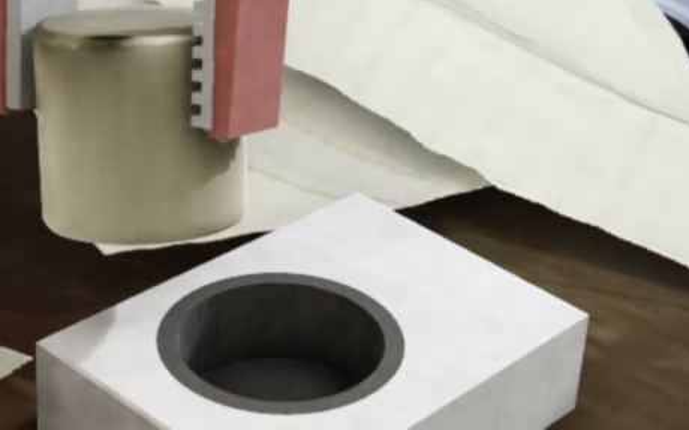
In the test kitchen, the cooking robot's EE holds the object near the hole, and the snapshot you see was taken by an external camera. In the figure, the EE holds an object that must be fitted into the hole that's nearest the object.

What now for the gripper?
Swing the object's rear end 4° right and 14° towards the camera, pivoting on its leading end. Shift the object 25.9 mm right and 16.0 mm towards the camera. Then guide it straight in.
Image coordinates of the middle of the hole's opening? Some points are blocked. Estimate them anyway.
(281, 339)
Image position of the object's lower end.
(146, 218)
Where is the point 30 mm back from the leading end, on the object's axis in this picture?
(140, 61)
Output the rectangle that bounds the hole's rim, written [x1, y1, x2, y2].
[177, 283, 385, 401]
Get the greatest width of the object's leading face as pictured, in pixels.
204 px
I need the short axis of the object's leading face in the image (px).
56 px
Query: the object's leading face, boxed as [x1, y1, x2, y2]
[43, 191, 247, 248]
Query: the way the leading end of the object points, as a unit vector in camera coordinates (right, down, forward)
[-0.01, 0.97, 0.24]
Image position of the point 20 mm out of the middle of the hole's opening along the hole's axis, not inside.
(287, 248)
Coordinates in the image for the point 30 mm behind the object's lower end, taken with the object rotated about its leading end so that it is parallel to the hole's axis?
(148, 75)
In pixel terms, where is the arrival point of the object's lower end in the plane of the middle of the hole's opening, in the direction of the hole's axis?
(145, 289)
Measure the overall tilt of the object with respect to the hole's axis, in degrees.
15°
